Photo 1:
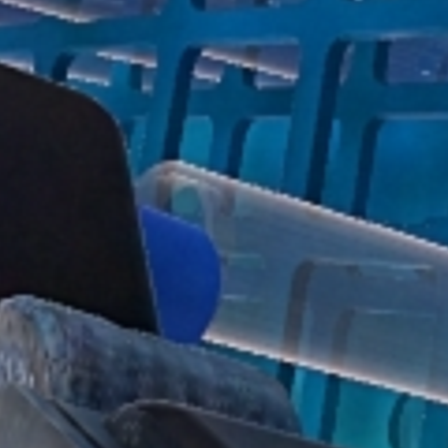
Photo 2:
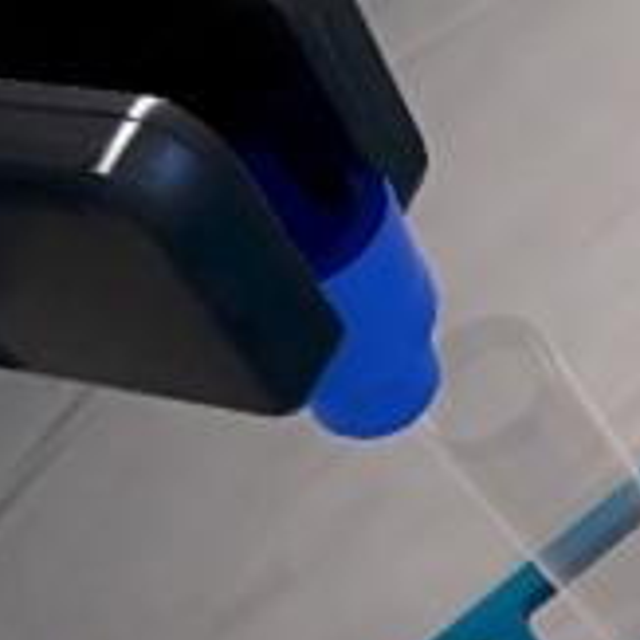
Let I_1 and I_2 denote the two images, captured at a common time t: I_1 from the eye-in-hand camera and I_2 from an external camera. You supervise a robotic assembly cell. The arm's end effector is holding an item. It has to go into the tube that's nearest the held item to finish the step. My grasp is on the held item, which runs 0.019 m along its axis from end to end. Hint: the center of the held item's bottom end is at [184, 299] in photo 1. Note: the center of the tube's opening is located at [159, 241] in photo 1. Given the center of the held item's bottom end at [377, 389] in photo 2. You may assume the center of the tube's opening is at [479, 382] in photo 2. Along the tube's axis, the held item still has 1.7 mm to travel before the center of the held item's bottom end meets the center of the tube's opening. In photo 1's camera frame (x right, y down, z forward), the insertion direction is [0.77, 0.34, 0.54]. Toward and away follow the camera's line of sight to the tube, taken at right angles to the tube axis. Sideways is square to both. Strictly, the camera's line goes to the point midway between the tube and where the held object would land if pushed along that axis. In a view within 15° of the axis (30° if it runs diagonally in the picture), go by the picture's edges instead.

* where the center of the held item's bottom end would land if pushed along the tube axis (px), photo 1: [203, 304]
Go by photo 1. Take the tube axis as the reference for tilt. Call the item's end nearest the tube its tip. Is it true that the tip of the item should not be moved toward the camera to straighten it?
Yes
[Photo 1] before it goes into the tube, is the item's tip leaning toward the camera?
yes
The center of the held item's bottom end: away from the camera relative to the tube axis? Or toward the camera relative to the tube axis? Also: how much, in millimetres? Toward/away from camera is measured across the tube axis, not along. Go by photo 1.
6.4 mm toward
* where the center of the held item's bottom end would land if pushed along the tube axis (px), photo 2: [388, 401]
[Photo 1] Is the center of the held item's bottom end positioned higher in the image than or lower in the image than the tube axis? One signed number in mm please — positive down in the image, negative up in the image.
3.4
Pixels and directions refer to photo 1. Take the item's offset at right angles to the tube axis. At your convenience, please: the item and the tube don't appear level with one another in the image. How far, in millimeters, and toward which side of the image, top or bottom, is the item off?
Toward the bottom, 3.4 mm
